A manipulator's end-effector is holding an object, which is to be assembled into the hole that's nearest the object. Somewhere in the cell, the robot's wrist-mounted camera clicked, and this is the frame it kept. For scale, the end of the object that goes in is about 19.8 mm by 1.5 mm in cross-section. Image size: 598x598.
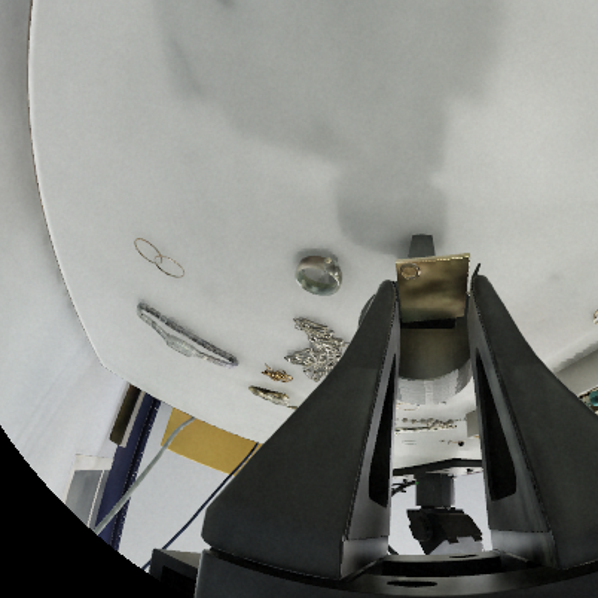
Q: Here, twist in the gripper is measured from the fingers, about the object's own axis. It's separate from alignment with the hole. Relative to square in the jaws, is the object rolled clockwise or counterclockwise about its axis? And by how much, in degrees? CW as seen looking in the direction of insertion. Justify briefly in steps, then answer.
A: Across its leading end, its midline runs from (403, 322) to (463, 314)
Square in the fingers, that would run from (403, 319) to (463, 317)
So it's rolled about 6° counterclockwise
Answer: Counterclockwise, 6°

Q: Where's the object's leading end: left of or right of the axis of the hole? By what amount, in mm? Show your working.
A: Leading end at (433, 318), hole at (420, 323)
Gap along the axis ≈ 1.6 mm
Pushed straight in, it lands at (433, 321)
Its miss has a component of 13.1 px right
Scale that way ≈ 3.25 px/mm
Offset = 13.1 / 3.25 = 4.0 mm
Answer: Right, 4.0 mm

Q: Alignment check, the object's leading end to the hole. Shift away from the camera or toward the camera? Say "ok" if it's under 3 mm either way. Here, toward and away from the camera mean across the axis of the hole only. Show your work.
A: Leading end at (433, 318), hole at (420, 323)
Gap along the axis ≈ 1.6 mm
Pushed straight in, it lands at (433, 321)
Its miss has a component of 2.3 px away from the camera
Scale that way ≈ 2.66 px/mm
Offset = 2.3 / 2.66 = 0.9 mm
Answer: ok

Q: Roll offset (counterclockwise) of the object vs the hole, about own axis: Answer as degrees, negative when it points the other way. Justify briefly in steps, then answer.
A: Across its leading end, its midline runs from (403, 322) to (463, 314)
Matched to the hole, that would run from (403, 319) to (463, 317)
So it's rolled about 6° counterclockwise
Answer: 6

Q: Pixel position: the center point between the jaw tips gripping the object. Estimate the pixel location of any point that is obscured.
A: (433, 291)

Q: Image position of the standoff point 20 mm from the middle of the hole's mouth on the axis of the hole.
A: (418, 286)
